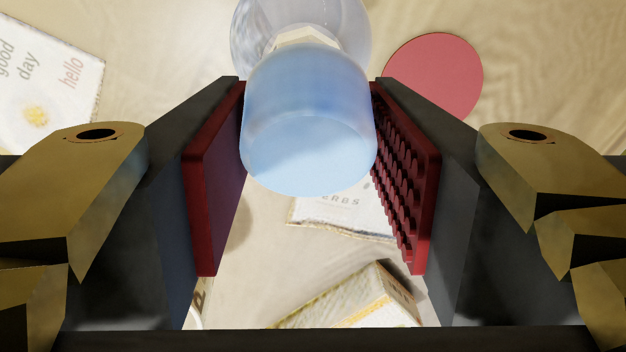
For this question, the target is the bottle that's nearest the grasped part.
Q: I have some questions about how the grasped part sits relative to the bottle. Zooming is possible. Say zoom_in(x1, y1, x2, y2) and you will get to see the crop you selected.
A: zoom_in(170, 0, 420, 250)
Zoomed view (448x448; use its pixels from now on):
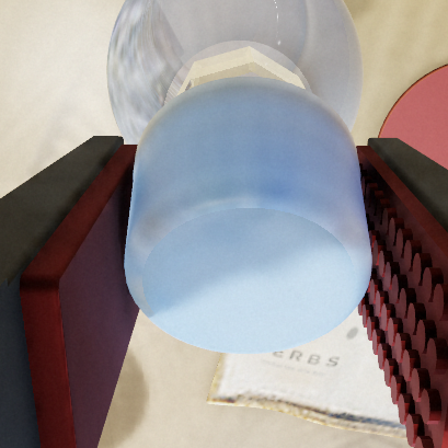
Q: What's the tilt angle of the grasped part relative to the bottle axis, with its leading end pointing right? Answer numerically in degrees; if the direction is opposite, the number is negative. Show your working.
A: Leading end at [246, 171]
20 mm back along its center line: [248, 272]
If it were straight, that would be at [251, 219]
The difference has a component of 3.1 px left
At about 8.12 px/mm, that's 3.1 / 8.12 = 0.4 mm
Its tail end leans asin(0.4 / 20) = 1° that way, so its leading end points right
So: +1
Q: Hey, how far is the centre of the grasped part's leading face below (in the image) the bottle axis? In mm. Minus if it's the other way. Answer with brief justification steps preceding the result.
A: Leading end at [246, 171], bottle at [242, 146]
Gap along the axis ≈ 15.2 mm
Pushed straight on, it lands at [243, 144]
Its miss has a component of 2.1 px toward the top of the picture
Scale that way ≈ 6.09 px/mm
Offset = 2.1 / 6.09 = 0.3 mm
So: -0.3
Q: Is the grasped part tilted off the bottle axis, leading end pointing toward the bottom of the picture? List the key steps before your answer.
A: Leading end at [246, 171]
20 mm back along its center line: [248, 272]
If it were straight, that would be at [251, 219]
The difference has a component of 57.8 px toward the bottom of the picture
At about 7.55 px/mm, that's 57.8 / 7.55 = 7.7 mm
Its tail end leans asin(7.7 / 20) = 23° that way, so its leading end points toward the top of the picture
So: No
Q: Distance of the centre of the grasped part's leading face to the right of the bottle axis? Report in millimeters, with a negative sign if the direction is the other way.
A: +0.2
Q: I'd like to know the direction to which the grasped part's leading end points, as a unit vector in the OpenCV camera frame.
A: [-0.02, -0.77, 0.64]
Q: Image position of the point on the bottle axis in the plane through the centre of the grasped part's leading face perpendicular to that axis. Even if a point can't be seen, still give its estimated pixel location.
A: [245, 173]
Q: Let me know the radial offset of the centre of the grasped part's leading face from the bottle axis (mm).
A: 0.4 mm
